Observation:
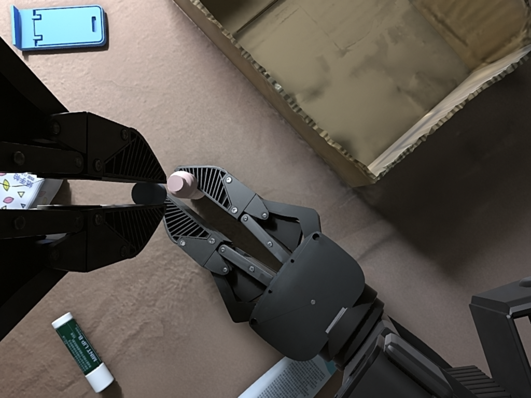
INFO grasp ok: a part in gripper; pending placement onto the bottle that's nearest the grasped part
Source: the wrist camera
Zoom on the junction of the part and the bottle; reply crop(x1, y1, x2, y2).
crop(120, 150, 220, 250)
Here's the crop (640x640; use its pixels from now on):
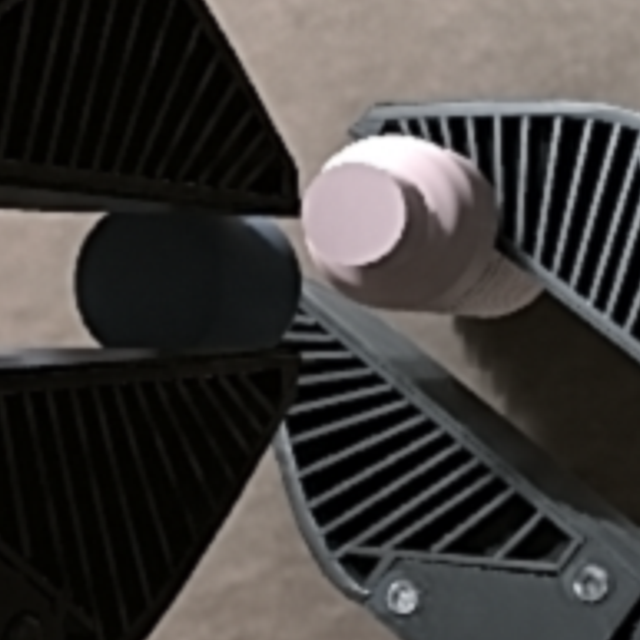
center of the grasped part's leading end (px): (236,285)
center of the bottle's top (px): (353,213)
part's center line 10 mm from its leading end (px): (174,283)
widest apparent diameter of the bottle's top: 105 px
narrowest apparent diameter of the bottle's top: 103 px
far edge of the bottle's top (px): (301,205)
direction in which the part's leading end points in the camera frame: [0.25, 0.01, 0.97]
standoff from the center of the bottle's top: 27.2 mm
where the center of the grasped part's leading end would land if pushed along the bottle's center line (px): (318,291)

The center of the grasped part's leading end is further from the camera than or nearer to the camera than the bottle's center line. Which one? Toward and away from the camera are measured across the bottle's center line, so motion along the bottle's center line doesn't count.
further

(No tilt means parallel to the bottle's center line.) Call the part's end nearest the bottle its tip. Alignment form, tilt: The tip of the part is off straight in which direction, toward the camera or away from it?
The tip is off straight by 14° toward the camera.

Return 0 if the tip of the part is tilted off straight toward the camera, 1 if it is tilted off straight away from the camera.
0

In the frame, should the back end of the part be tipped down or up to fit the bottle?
up

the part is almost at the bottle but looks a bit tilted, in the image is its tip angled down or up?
its tip is angled up.
